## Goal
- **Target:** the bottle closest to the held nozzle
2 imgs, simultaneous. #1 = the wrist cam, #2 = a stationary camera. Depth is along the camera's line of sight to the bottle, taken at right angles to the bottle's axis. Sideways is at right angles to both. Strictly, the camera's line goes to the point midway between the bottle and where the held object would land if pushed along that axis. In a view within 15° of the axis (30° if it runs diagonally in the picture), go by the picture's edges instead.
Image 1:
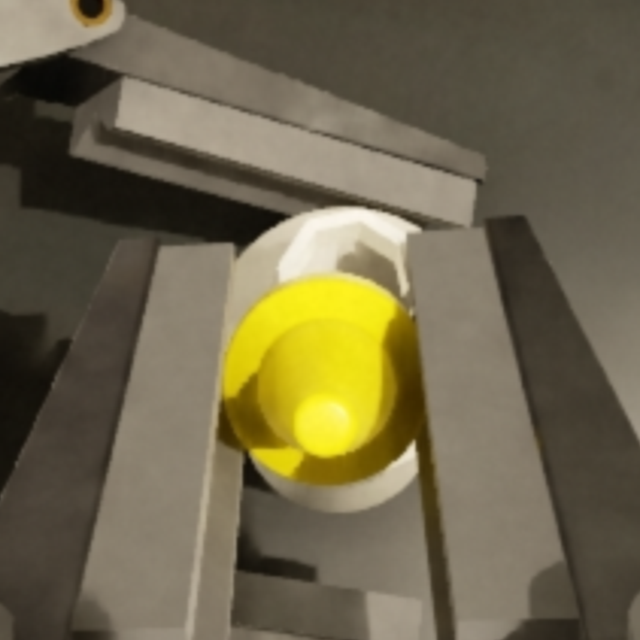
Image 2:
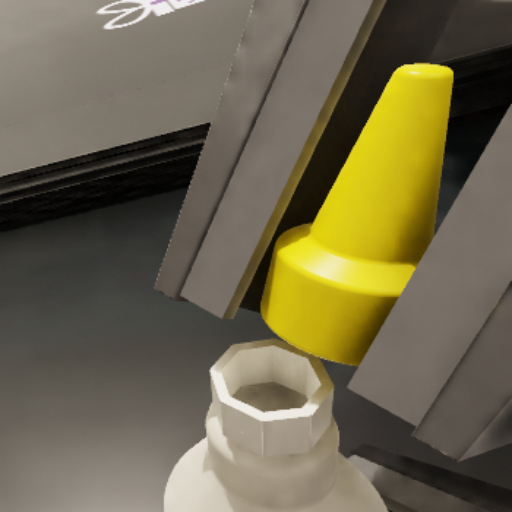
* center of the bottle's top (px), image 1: [349, 277]
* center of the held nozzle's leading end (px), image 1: [326, 368]
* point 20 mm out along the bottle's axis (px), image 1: [353, 231]
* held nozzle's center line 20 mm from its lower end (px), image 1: [325, 398]
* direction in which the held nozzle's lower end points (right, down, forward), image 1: [0.12, -0.15, 0.98]
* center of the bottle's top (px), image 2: [268, 377]
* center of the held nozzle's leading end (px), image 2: [339, 324]
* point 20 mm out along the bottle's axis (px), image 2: [268, 269]
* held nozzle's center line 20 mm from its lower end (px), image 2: [384, 188]
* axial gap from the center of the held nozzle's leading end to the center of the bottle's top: 5 mm
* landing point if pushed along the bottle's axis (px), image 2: [337, 347]
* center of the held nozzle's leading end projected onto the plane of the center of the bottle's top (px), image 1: [326, 374]

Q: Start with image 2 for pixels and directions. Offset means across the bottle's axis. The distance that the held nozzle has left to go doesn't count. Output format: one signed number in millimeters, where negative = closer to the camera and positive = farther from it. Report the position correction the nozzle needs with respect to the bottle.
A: -7

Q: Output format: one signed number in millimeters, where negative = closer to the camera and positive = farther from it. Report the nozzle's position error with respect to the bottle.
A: 7

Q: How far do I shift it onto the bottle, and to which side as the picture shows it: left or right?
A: 8 mm to the left

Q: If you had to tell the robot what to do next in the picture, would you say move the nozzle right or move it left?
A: I'd say move it left.

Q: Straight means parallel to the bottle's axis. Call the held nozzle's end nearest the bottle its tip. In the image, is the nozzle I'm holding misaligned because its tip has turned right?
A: No

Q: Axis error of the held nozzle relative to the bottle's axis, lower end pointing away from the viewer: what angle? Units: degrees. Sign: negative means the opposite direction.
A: -13

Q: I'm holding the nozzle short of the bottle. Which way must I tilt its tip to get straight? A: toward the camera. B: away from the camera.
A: B

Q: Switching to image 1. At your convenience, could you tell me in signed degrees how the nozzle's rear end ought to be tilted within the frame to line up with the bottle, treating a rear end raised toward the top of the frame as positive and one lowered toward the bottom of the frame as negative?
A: +16°

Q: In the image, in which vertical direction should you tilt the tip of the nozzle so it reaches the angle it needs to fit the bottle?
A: Down
